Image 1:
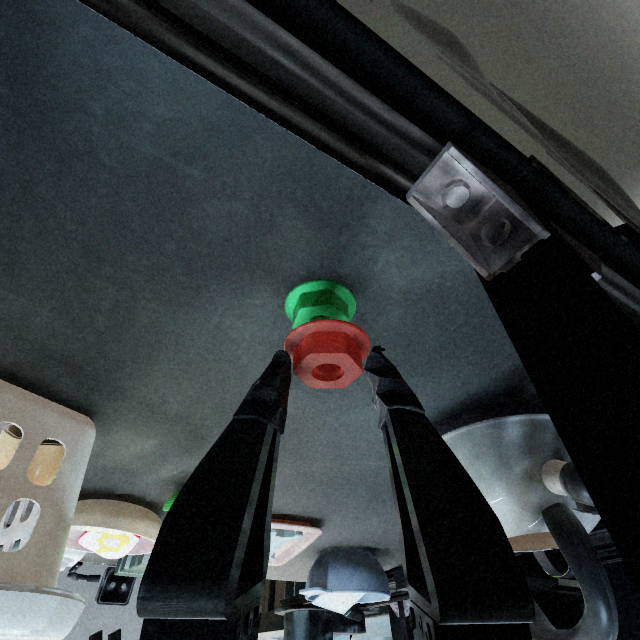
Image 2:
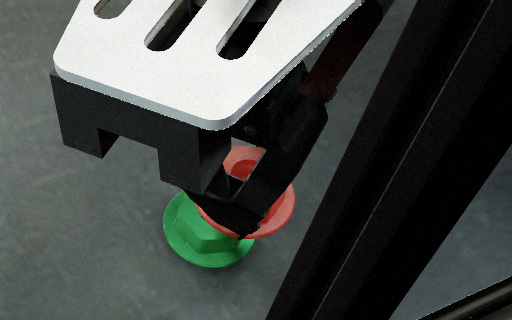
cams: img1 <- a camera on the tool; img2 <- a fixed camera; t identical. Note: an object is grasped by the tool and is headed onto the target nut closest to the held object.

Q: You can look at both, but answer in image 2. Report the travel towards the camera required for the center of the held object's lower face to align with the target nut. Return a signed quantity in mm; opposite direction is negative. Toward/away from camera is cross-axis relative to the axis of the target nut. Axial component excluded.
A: -4.5

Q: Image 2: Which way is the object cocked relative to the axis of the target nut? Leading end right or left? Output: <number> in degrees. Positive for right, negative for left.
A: 3

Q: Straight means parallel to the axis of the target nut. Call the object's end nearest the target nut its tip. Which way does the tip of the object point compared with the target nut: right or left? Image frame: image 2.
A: Right
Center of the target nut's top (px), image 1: [320, 324]
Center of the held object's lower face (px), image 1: [327, 345]
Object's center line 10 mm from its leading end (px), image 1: [327, 366]
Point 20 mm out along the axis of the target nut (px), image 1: [321, 359]
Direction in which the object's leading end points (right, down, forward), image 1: [-0.01, -0.75, 0.66]
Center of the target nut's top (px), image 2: [215, 209]
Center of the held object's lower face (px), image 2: [243, 196]
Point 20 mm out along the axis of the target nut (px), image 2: [225, 178]
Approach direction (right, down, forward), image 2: [-0.20, 0.56, 0.81]
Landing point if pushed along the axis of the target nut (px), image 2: [233, 226]
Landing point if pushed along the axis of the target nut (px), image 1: [325, 311]
